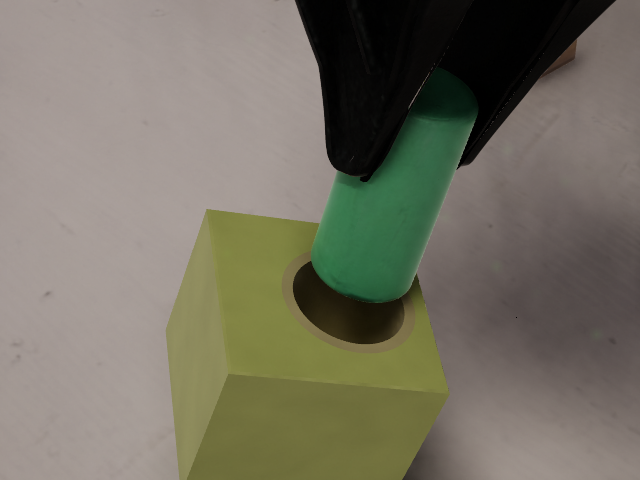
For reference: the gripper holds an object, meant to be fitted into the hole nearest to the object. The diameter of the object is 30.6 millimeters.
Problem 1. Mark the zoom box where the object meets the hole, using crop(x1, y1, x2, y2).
crop(150, 20, 510, 380)
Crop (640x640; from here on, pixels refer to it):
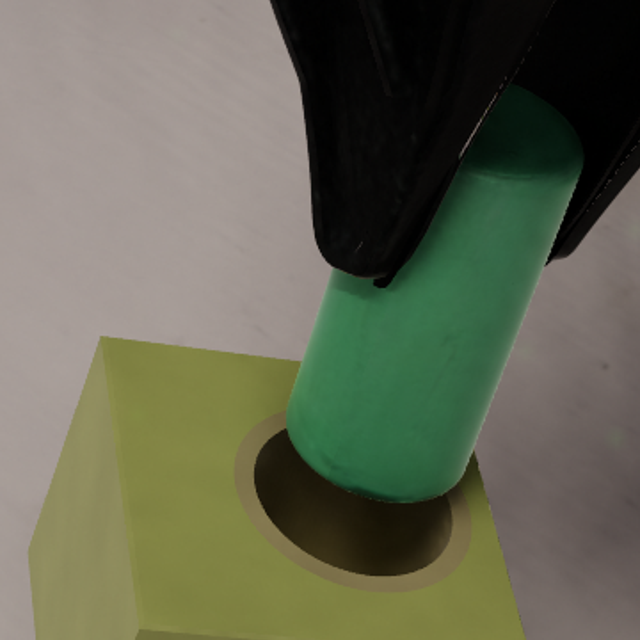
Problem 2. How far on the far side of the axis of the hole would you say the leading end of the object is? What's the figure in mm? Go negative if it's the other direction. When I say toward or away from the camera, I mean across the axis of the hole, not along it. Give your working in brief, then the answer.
Leading end at [374, 443], hole at [353, 496]
Gap along the axis ≈ 1.8 mm
Pushed straight in, it lands at [370, 451]
Its miss has a component of 48.0 px away from the camera
Scale that way ≈ 4.12 px/mm
Offset = 48.0 / 4.12 = 11.7 mm
=> 11.7
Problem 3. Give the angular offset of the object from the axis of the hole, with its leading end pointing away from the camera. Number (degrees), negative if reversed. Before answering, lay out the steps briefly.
Leading end at [374, 443]
50 mm back along its center line: [464, 189]
If it were straight, that would be at [481, 207]
The difference has a component of 10.9 px away from the camera
At about 3.81 px/mm, that's 10.9 / 3.81 = 2.9 mm
Its rear end leans asin(2.9 / 50) = 3° that way, so its leading end points towards the camera
=> -3
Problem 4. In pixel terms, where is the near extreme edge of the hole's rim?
[324, 562]
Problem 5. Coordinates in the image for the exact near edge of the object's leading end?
[349, 497]
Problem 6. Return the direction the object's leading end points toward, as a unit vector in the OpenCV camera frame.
[-0.25, 0.77, 0.59]
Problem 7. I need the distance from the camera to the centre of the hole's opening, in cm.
39.4 cm
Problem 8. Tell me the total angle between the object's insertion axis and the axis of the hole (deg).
5
